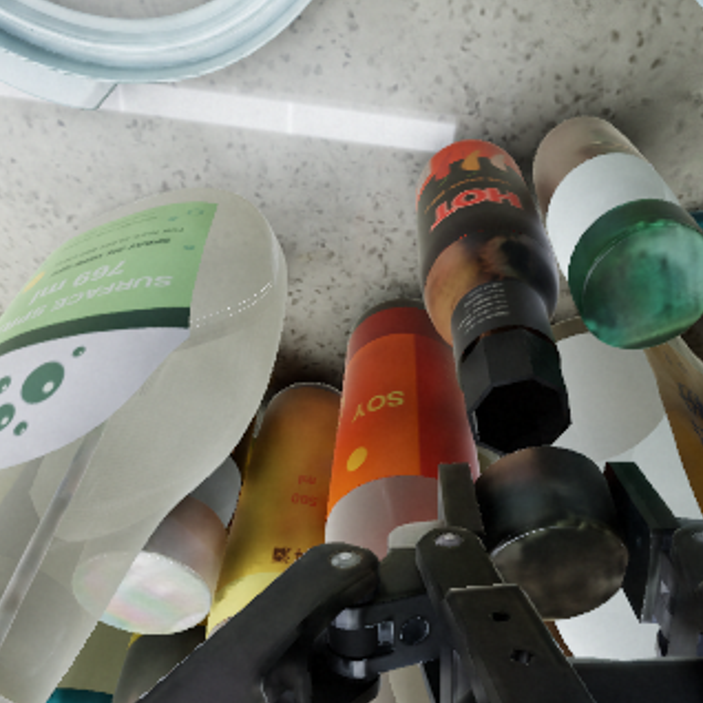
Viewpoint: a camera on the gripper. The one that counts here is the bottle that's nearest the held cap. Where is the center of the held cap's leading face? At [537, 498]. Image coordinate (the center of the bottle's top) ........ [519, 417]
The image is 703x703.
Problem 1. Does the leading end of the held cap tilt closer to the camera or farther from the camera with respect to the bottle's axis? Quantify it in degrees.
Farther, 2 degrees
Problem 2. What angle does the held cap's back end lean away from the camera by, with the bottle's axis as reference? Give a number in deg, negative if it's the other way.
-2
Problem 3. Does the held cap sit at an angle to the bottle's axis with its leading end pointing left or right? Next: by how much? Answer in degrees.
0 degrees
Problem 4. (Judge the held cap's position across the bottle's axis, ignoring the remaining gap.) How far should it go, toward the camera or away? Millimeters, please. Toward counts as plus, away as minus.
+7 mm
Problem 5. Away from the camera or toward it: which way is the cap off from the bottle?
away
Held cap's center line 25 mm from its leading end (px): [554, 578]
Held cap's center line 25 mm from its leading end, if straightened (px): [554, 580]
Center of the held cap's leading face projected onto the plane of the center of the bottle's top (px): [524, 437]
